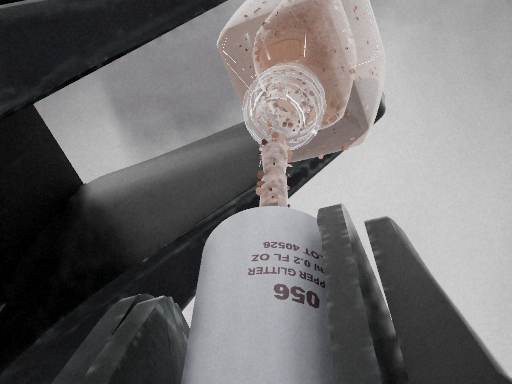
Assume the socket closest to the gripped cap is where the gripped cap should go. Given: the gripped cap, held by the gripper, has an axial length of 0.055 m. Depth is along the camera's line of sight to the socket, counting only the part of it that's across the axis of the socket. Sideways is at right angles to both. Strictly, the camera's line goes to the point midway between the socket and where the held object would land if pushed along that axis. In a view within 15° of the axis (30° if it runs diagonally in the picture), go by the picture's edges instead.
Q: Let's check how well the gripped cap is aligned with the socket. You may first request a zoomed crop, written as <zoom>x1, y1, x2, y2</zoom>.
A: <zoom>160, 30, 400, 270</zoom>
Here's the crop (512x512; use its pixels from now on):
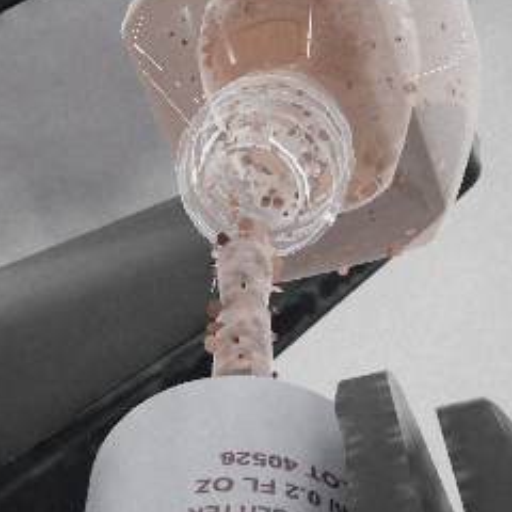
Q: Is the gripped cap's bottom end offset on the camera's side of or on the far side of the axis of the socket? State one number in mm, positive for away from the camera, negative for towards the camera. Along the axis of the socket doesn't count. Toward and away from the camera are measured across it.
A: 0
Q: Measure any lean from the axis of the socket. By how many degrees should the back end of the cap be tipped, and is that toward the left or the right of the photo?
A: 11°, toward the left.
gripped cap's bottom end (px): [245, 236]
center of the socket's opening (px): [252, 191]
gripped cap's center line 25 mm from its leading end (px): [239, 489]
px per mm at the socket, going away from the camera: 13.0
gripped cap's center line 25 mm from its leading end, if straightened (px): [142, 473]
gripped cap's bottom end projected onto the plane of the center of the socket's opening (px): [262, 196]
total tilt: 11 degrees
